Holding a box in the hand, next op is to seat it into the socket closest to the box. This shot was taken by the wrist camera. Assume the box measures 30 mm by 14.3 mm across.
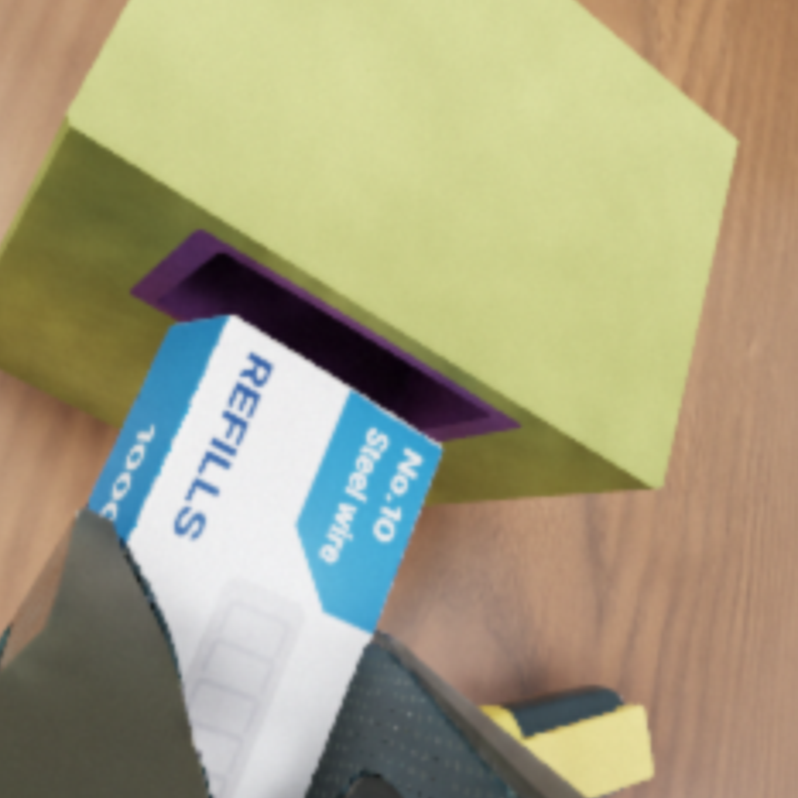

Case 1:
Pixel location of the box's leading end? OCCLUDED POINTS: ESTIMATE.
(310, 385)

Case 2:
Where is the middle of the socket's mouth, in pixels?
(320, 357)

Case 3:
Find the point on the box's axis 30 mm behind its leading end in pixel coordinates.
(198, 649)

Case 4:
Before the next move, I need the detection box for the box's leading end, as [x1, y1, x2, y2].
[170, 311, 448, 447]

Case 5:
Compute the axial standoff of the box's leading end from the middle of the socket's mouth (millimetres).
4 mm

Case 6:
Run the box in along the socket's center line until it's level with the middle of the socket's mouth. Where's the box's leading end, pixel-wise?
(321, 356)

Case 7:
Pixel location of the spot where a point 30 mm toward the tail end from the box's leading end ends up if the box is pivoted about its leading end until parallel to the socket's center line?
(207, 654)

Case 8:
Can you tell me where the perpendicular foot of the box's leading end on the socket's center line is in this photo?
(309, 386)

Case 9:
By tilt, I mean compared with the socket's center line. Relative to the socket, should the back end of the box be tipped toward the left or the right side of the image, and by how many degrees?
Toward the right side, 2 degrees

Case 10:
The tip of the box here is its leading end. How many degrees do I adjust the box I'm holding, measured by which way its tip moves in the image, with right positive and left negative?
-2°

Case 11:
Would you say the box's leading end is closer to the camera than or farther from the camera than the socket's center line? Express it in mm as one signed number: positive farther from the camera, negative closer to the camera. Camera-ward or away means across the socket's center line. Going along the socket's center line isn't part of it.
0

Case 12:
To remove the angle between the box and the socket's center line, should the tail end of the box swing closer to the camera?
Yes

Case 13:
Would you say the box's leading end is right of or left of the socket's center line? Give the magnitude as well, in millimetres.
0 mm

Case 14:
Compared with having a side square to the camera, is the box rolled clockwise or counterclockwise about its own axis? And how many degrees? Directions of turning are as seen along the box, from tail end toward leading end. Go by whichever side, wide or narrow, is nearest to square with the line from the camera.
Clockwise, 31°

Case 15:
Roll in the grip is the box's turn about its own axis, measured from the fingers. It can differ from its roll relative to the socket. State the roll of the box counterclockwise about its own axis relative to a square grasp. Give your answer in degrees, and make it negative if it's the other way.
-9

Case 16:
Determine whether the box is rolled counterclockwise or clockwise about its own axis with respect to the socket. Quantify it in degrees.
Clockwise, 8°
